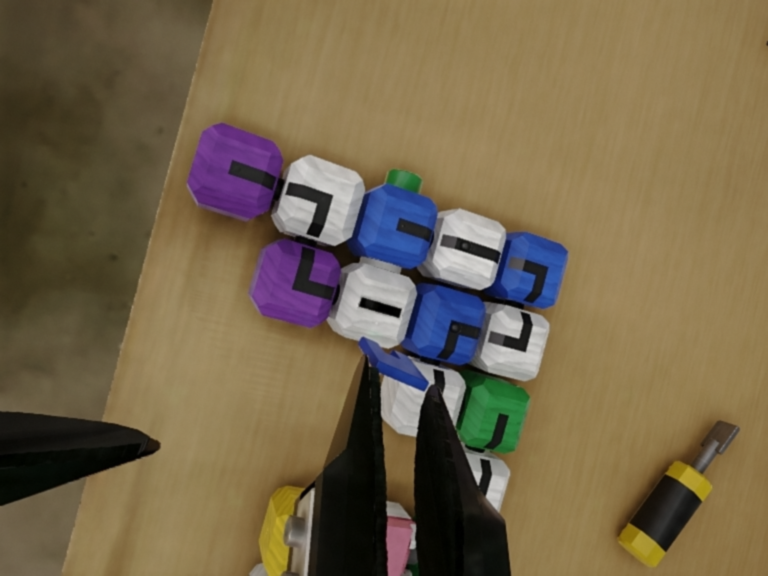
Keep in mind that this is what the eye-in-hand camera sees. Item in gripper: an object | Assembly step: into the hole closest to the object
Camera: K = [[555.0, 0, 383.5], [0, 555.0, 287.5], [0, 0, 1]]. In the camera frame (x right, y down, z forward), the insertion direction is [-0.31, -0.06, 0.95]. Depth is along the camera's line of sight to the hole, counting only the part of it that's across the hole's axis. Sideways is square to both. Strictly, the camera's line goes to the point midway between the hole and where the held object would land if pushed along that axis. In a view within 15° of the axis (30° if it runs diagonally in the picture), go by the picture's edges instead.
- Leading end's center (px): (380, 347)
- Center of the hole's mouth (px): (381, 307)
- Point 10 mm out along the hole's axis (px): (389, 310)
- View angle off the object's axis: 25°
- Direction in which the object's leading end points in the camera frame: [-0.26, -0.25, 0.93]
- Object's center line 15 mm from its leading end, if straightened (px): (397, 356)
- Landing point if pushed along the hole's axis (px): (345, 328)
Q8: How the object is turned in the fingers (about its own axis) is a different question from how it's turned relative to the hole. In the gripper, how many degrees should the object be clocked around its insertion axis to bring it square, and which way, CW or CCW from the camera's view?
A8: 8° CCW
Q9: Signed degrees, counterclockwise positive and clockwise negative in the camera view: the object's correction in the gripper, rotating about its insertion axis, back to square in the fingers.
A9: 8°
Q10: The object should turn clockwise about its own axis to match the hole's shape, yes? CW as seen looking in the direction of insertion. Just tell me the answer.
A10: No
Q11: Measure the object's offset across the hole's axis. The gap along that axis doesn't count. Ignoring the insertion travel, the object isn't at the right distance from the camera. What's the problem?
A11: It's too close to the camera.
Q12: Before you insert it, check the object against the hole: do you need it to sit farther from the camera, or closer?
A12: Farther
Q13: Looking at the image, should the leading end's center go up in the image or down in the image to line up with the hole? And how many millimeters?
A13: 12.1 mm up
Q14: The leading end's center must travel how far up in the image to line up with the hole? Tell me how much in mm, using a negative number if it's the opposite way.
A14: +12.1
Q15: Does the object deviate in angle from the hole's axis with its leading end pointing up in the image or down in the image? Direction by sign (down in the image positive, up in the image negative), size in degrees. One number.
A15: -11
